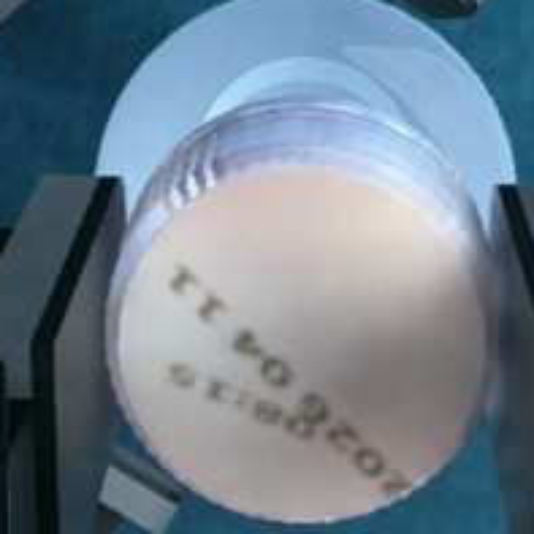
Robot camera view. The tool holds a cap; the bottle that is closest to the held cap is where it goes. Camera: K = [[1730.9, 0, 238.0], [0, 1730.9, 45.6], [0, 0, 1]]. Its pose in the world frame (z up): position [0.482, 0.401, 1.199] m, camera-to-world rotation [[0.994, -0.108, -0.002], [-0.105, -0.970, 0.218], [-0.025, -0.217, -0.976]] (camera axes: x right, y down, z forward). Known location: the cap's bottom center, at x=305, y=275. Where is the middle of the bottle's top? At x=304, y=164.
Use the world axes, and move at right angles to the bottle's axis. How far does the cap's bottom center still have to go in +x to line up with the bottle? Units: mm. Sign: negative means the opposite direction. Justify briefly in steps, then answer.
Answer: Move right ≈ 0.5 mm, along [0.99, -0.10, 0.00]
Move down in the image ≈ -15.8 mm, along [-0.10, -0.99, 0.00]
x: 0.5 × 0.99 + -15.8 × -0.1 = 2.1 mm
Final answer: 2.1
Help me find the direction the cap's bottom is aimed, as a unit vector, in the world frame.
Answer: [0.06, 0.37, -0.93]
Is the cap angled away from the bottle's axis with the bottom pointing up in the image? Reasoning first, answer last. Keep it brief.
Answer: Bottom at x=305, y=275
10 mm back along its center line: x=304, y=310
If it were straight, that would be at x=306, y=264
The difference has a component of 44.9 px down in the image
At about 11.99 px/mm, that's 44.9 / 11.99 = 3.7 mm
Its rear end leans asin(3.7 / 10) = 22° that way, so its bottom points up in the image
Final answer: Yes
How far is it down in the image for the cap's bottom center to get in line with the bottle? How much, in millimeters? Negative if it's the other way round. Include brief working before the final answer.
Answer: Bottom at x=305, y=275, bottle at x=304, y=164
Gap along the axis ≈ 38.4 mm
Pushed straight on, it lands at x=300, y=305
Its miss has a component of 140.6 px down in the image
Scale that way ≈ 8.91 px/mm
Offset = 140.6 / 8.91 = 15.8 mm
Final answer: -15.8
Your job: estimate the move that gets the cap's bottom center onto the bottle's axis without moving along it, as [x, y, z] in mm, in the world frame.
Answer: [2.2, 15.6, 0.0]
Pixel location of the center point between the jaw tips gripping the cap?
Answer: x=305, y=313
